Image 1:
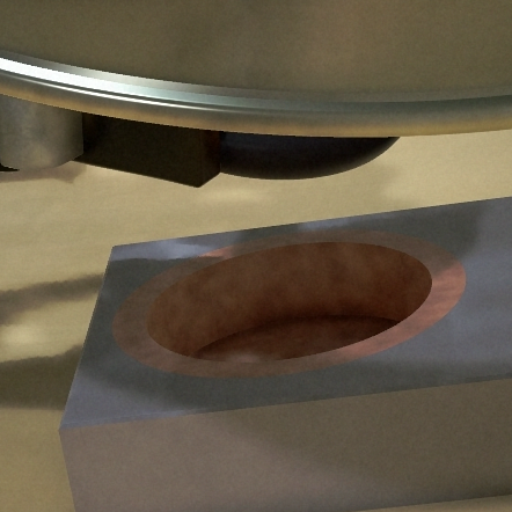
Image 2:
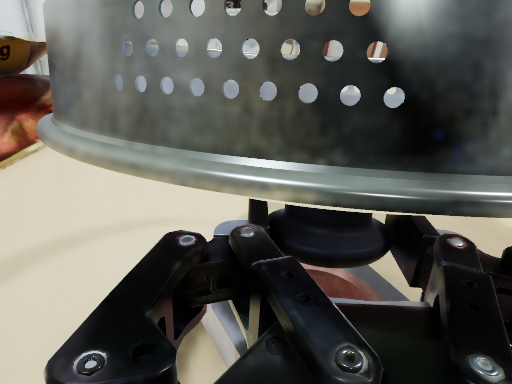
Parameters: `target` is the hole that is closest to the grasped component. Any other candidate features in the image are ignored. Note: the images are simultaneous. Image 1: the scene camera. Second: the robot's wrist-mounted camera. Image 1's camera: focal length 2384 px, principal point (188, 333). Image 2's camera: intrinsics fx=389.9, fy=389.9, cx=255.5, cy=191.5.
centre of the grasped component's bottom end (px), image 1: (269, 128)
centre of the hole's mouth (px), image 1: (287, 299)
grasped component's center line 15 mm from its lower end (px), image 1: (274, 57)
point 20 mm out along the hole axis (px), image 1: (272, 206)
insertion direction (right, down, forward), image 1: [0.16, 0.90, 0.39]
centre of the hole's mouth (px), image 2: (314, 310)
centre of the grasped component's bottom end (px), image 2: (324, 245)
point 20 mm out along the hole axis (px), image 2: (319, 278)
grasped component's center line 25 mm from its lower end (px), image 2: (329, 189)
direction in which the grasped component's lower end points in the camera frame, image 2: [-0.04, 0.96, 0.28]
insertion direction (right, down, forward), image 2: [-0.04, 0.86, 0.50]
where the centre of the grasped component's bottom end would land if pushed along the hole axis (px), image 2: (314, 306)
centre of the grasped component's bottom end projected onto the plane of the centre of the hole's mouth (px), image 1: (297, 300)
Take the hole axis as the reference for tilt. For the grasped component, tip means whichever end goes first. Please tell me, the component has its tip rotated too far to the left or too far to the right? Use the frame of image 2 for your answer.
Too far to the right.
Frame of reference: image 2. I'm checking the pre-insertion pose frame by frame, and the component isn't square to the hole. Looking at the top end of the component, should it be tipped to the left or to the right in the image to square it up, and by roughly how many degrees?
To the right, about 3.4°
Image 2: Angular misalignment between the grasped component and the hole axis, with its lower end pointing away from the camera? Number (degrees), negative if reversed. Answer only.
-13.6
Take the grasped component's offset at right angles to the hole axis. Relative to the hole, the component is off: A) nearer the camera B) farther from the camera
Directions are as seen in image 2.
B
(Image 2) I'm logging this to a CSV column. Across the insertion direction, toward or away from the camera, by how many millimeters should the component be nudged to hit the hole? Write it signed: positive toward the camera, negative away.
2.5
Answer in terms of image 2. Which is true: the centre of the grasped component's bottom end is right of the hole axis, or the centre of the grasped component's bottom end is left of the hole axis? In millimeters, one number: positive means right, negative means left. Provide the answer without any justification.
-0.4
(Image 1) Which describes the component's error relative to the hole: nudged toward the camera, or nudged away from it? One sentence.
It's nudged toward the camera.
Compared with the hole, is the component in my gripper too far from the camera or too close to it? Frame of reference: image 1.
It's too close to the camera.
